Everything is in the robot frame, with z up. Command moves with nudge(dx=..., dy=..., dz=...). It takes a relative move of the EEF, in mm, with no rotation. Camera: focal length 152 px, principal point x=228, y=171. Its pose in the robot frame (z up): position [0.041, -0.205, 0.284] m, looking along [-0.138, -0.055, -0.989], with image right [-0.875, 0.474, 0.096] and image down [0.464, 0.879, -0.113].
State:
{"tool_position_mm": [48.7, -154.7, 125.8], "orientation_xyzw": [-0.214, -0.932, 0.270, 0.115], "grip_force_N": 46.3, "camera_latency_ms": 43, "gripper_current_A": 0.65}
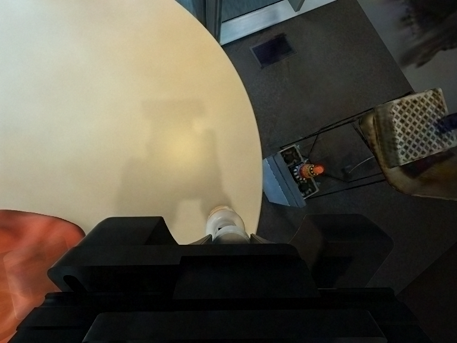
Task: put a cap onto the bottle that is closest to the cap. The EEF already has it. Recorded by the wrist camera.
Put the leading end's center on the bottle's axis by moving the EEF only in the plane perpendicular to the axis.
nudge(dx=2.5, dy=1.3, dz=0.0)

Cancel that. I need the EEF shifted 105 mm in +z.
nudge(dx=0.0, dy=0.0, dz=105.0)

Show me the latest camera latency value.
43 ms
